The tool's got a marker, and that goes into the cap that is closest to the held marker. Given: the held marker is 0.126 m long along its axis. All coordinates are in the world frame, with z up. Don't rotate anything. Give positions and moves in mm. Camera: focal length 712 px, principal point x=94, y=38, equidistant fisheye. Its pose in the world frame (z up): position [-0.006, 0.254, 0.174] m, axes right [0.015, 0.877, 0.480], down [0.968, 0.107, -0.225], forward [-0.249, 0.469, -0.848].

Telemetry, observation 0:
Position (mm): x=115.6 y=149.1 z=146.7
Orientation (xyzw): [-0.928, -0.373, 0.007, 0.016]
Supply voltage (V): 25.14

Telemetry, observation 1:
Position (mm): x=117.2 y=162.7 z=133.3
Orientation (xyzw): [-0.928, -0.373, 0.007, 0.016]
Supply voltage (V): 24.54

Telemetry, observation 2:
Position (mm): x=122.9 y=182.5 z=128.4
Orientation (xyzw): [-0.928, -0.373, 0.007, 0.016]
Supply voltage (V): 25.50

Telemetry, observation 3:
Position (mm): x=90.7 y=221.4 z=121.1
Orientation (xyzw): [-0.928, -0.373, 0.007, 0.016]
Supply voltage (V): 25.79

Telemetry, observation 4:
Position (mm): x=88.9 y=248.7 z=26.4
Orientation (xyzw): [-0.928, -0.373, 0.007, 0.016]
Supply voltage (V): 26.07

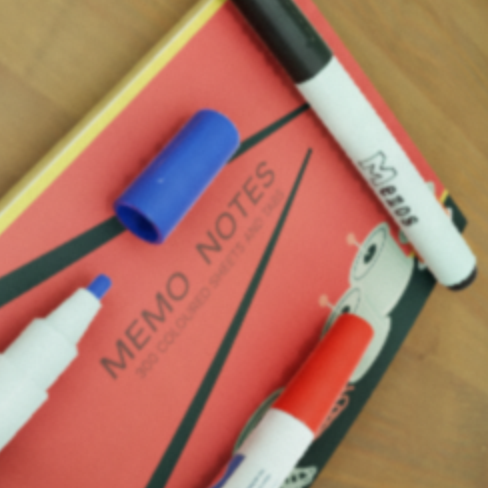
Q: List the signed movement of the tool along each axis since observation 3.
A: x=-1.8 y=27.3 z=-94.7
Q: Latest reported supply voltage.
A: 26.07 V
